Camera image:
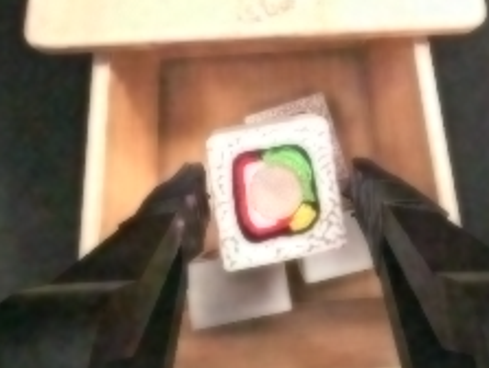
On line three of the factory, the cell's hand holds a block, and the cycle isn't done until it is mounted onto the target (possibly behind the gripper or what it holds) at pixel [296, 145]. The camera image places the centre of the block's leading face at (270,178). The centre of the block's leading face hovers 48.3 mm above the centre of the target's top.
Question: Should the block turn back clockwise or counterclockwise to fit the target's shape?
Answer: counterclockwise
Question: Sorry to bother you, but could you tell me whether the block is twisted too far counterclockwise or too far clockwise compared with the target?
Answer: Clockwise
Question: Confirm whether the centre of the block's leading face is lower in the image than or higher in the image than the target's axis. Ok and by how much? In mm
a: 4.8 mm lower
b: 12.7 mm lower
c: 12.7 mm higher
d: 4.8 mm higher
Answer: b
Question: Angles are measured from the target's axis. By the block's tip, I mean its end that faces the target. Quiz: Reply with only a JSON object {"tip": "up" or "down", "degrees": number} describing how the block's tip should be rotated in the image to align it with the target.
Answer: {"tip": "down", "degrees": 9}
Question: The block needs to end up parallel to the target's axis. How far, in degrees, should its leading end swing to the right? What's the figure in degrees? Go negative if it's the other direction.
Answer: 4
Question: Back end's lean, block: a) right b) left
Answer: a
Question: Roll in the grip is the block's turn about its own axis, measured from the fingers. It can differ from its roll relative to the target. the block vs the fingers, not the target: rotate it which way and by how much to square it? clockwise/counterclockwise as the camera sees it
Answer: clockwise, 6°
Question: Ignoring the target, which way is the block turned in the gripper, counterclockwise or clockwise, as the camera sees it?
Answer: It's turned counterclockwise in the gripper.
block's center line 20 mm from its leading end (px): (275,189)
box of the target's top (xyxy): [243, 91, 351, 205]
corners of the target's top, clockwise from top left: (243,117), (321,91), (351,175), (268,205)
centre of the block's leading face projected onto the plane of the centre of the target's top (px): (269,177)
